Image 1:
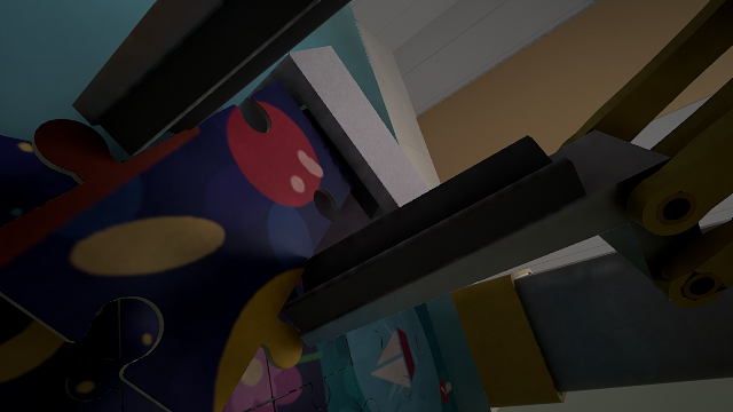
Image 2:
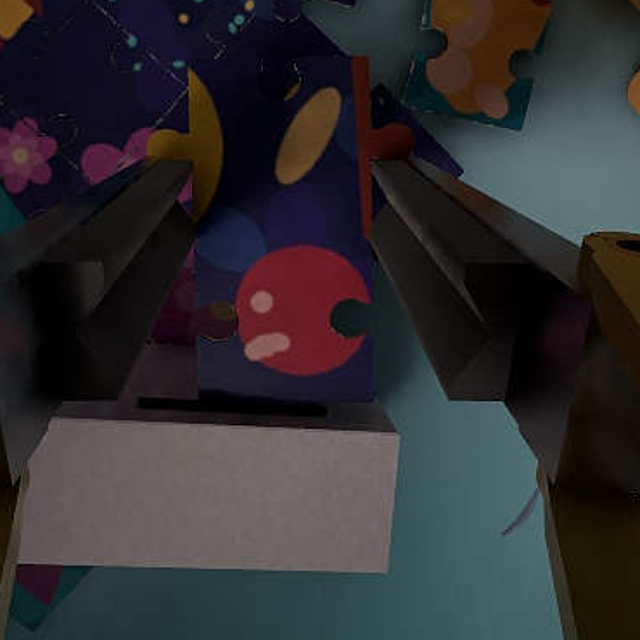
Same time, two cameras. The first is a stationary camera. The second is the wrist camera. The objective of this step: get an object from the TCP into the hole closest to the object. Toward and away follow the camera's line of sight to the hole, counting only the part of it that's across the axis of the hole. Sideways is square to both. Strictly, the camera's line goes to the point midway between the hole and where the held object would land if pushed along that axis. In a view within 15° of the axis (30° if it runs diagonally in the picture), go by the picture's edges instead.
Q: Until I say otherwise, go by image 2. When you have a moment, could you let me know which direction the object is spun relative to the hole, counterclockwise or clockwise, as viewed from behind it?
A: Clockwise
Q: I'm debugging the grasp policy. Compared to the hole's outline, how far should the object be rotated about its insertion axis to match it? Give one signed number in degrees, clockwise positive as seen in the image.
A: -4°
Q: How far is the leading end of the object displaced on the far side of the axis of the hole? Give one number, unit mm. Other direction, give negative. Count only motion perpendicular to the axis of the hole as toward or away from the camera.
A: -0.7
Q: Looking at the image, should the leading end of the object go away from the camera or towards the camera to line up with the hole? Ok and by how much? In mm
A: away, 0.7 mm
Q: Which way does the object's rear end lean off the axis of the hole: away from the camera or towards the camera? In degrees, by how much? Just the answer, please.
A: away, 1°
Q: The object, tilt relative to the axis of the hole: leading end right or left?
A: right
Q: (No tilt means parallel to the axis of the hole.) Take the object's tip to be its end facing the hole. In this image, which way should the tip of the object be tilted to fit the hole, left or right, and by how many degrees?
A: Left, 6 degrees
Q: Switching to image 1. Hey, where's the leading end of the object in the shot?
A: (317, 136)
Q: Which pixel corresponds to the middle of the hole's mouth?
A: (339, 165)
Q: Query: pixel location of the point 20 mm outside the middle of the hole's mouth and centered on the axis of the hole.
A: (317, 187)
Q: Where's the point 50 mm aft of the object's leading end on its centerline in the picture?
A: (240, 215)
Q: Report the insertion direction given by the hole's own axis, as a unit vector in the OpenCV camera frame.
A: [0.31, -0.47, 0.82]
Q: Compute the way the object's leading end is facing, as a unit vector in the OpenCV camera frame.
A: [0.27, -0.56, 0.78]
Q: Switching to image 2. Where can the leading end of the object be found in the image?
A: (286, 403)
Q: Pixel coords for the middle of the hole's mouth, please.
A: (233, 407)
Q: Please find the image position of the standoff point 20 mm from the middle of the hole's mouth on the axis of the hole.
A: (239, 332)
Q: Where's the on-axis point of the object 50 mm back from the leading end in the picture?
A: (282, 211)
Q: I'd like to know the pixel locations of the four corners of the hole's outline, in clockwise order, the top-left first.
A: (137, 396), (327, 406), (332, 417), (131, 408)
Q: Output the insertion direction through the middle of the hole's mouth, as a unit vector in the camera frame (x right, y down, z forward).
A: [-0.08, 1.00, 0.06]
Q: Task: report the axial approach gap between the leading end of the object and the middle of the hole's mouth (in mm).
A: 2.3 mm
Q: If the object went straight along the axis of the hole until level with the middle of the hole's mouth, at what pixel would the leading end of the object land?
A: (285, 411)
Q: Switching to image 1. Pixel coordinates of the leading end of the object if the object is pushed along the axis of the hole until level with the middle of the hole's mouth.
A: (320, 134)
